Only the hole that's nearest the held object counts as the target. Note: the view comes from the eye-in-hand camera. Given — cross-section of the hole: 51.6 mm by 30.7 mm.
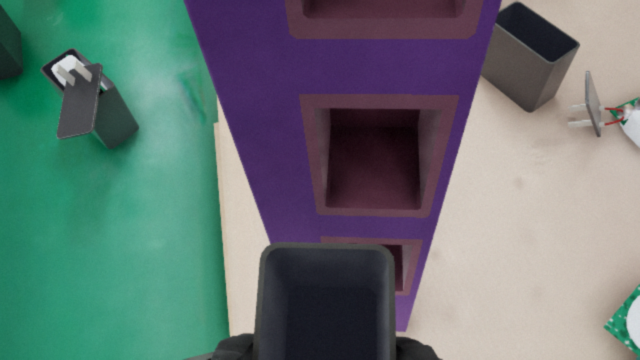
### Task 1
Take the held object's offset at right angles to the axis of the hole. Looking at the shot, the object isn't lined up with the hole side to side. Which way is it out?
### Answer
Left
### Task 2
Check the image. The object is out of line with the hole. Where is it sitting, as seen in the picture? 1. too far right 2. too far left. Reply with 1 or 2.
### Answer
2
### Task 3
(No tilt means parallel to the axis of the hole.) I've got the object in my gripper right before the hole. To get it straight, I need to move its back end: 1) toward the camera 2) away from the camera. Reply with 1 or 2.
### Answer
1
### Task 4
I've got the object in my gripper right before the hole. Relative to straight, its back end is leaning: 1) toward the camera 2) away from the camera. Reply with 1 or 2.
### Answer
2
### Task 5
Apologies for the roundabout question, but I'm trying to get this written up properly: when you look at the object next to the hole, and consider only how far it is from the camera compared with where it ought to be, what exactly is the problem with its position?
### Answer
It's too far from the camera
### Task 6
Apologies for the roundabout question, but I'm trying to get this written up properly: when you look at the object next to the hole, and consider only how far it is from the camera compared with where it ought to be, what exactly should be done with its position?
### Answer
Move it closer to the camera
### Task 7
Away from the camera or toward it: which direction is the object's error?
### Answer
Away from the camera.
